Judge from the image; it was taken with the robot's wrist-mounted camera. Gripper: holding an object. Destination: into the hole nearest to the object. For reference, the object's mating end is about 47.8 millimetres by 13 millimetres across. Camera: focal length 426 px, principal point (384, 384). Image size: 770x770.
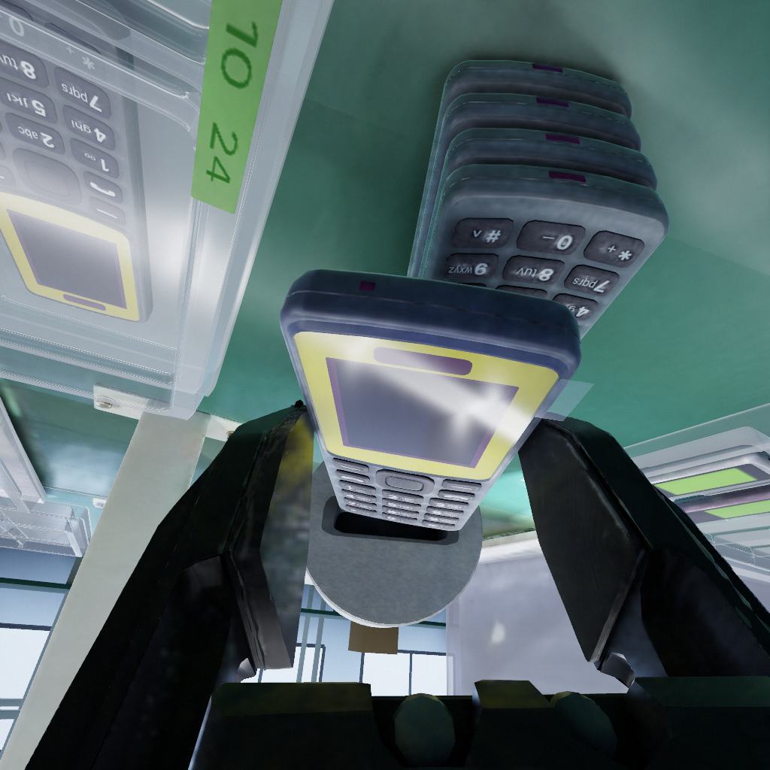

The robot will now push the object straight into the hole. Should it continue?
No. Tilt the object's rear end 5° right, pivoting on its leading end. Twist it 7° counterclockwise, as seen from its rear end. Move the object 1.9 mm left. Then push it straight in.

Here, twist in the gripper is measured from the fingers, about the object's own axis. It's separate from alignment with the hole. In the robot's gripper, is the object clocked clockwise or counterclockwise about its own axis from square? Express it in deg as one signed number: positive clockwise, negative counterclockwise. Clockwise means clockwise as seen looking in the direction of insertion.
11

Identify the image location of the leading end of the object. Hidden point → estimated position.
(400, 510)

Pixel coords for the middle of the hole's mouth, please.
(391, 519)

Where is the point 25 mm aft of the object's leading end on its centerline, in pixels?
(403, 491)

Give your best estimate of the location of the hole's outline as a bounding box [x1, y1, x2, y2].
[333, 499, 447, 540]

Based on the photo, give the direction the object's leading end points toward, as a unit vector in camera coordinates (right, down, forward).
[-0.01, 0.51, 0.86]

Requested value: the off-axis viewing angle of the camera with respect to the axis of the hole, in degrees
14

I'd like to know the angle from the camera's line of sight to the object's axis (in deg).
14

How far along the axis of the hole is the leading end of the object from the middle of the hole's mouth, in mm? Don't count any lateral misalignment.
Hard to tell when looking along the axis: about 6 to 26 mm. A look from the side would settle it.

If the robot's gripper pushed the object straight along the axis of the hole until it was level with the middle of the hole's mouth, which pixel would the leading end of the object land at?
(395, 519)

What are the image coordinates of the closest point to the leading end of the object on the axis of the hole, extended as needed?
(395, 509)

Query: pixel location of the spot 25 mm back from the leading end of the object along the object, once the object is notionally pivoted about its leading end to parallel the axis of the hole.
(409, 492)
